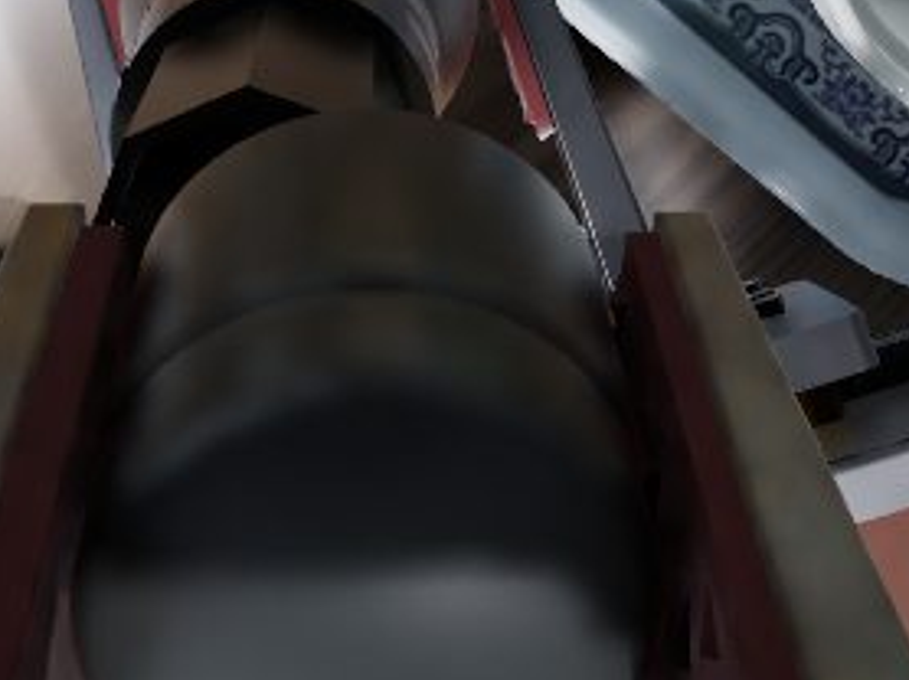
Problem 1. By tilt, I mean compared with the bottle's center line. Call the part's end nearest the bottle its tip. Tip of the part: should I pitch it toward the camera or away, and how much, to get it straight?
Away, 8°

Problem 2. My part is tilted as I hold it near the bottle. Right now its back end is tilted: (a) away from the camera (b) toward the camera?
a

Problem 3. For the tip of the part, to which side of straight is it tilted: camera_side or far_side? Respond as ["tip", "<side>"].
["tip", "camera_side"]

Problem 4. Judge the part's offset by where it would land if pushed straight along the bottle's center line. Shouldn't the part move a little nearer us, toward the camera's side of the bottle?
No

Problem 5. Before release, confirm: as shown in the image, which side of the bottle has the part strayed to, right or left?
Right
